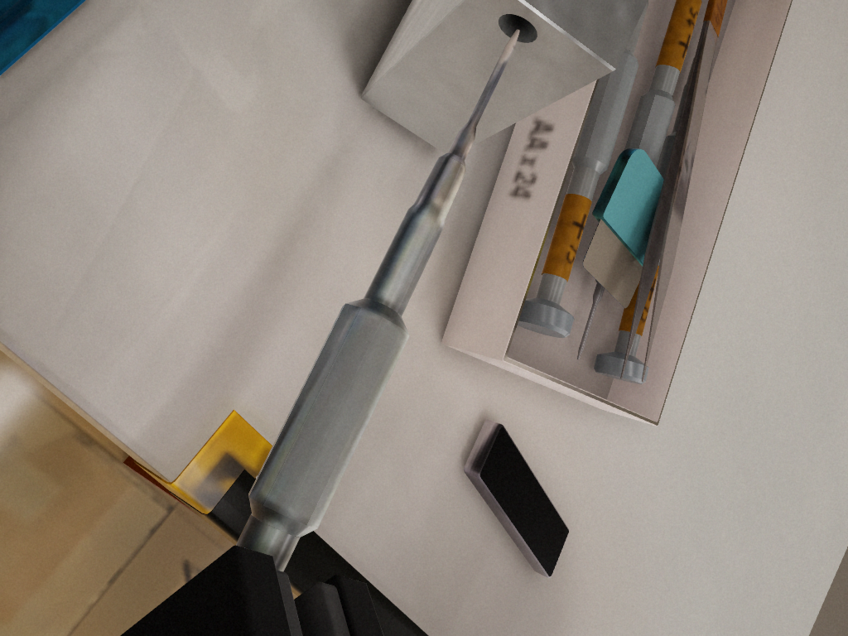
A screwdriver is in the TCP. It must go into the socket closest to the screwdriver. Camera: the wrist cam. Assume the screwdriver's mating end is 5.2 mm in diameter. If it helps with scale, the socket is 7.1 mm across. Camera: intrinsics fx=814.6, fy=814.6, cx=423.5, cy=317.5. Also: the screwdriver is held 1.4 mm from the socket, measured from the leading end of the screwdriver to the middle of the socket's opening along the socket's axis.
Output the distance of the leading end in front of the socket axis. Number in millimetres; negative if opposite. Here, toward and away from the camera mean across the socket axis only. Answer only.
+1.8
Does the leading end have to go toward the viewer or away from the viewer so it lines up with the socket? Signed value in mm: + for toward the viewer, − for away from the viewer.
-1.8
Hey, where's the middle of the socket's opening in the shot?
x=517, y=28
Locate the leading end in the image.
x=518, y=30
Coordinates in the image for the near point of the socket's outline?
x=523, y=17
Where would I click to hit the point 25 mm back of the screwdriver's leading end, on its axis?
x=456, y=157
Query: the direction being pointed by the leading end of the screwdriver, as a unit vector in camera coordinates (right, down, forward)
[0.42, -0.89, 0.20]
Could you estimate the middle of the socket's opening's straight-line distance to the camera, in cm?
14.7 cm
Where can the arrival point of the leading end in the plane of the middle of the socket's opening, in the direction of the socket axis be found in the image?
x=521, y=23
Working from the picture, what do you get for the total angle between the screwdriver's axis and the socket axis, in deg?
0
